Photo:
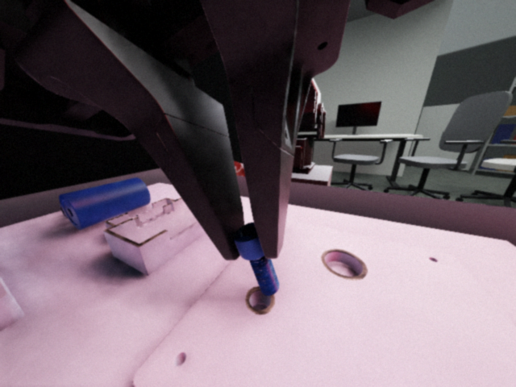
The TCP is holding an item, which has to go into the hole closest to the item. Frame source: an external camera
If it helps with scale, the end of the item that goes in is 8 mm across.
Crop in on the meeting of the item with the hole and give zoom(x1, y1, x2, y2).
zoom(200, 240, 320, 360)
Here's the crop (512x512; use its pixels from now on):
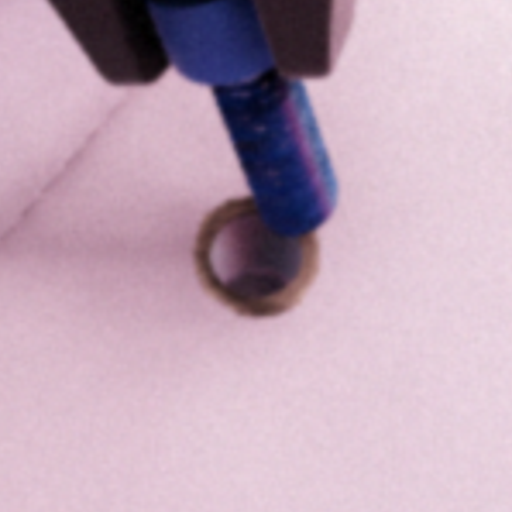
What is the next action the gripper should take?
Tilt the item's tail end 16° right and 2° closer to the camera, pivoting on its bottom. Move the item 4.4 mm left. Then slide it straight in.
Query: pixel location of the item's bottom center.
(300, 201)
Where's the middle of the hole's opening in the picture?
(256, 250)
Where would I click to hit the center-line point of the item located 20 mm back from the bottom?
(238, 35)
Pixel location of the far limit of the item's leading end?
(298, 167)
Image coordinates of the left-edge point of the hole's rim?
(210, 250)
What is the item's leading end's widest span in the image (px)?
84 px
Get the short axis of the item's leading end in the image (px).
69 px
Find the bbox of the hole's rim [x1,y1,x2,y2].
[210, 209, 302, 297]
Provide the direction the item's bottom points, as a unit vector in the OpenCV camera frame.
[0.29, 0.91, 0.30]
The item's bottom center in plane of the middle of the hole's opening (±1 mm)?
No
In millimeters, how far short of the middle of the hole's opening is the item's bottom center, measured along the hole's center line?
7.4 mm
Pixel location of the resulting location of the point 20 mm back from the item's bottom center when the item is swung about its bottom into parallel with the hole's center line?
(300, 33)
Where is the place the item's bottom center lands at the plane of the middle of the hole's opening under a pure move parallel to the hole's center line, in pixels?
(300, 255)
